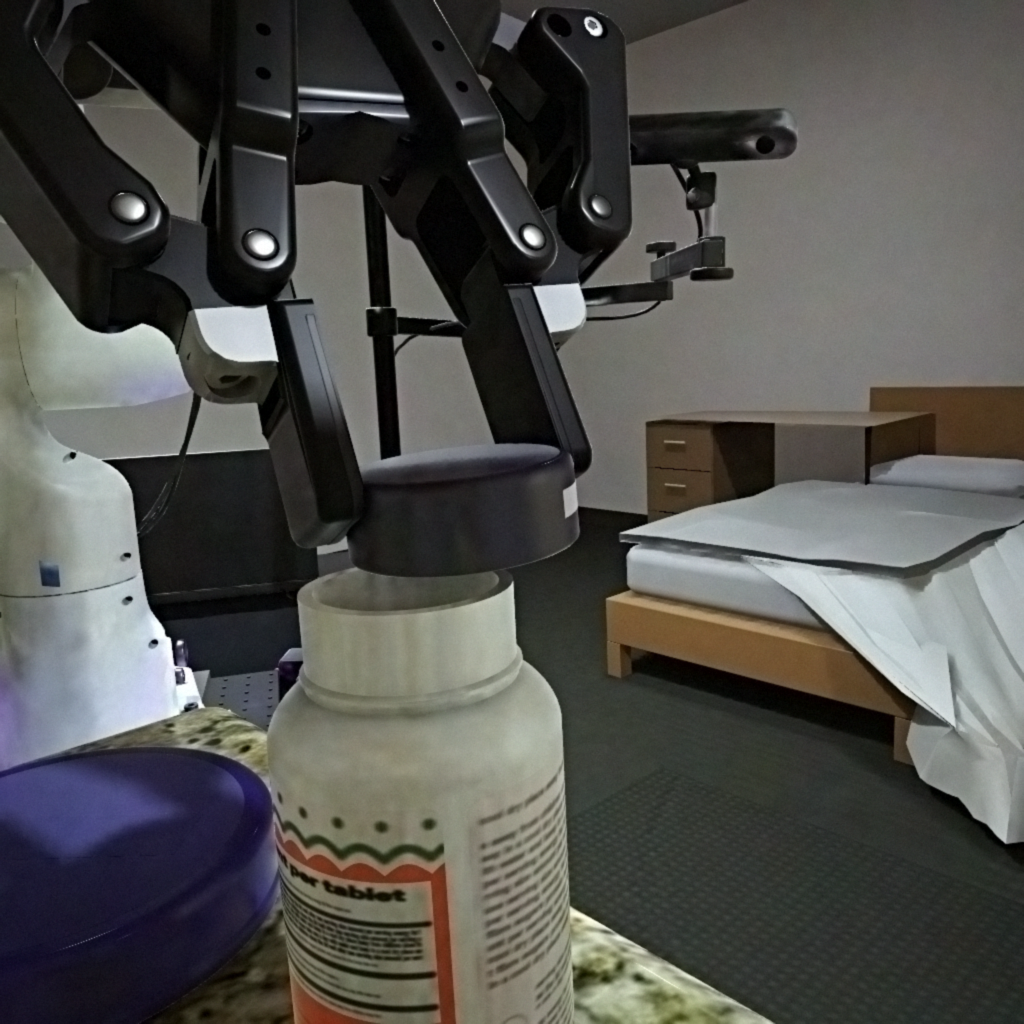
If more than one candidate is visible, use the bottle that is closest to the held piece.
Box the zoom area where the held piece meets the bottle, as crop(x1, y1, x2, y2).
crop(210, 260, 760, 810)
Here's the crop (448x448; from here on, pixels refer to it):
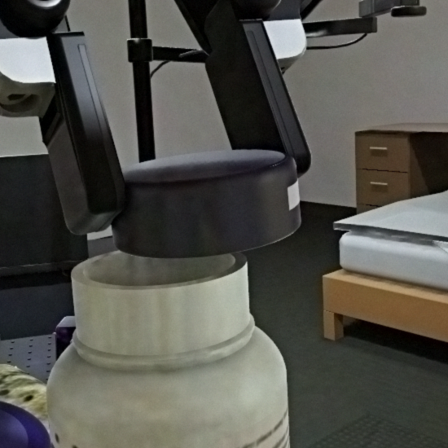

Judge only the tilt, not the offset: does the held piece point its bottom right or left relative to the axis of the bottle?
right

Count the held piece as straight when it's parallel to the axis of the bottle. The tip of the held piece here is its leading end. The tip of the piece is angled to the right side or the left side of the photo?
It is angled to the right side.

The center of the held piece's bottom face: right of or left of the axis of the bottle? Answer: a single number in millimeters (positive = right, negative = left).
10

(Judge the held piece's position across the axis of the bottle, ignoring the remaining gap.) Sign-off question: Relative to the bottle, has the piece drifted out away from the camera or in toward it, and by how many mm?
Out away from the camera, 5 mm

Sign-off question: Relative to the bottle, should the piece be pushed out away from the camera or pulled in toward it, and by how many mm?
In toward the camera, 5 mm

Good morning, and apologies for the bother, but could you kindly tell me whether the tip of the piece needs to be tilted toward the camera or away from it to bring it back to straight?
Toward

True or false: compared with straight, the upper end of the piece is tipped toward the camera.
True
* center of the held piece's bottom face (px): (208, 232)
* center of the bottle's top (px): (160, 264)
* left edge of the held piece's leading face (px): (114, 243)
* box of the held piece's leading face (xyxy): [114, 209, 301, 260]
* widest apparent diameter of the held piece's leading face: 188 px
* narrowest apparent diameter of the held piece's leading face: 46 px
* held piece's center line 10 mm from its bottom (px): (202, 186)
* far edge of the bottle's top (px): (161, 244)
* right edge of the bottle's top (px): (247, 257)
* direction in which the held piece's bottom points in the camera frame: [0.10, 0.97, 0.21]
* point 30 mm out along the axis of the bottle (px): (149, 117)
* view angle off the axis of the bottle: 75.6°

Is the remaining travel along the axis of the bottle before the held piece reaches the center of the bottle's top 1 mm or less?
no
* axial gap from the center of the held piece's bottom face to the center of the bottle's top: 5 mm
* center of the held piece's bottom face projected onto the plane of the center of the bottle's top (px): (209, 254)
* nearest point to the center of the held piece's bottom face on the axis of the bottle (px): (158, 241)
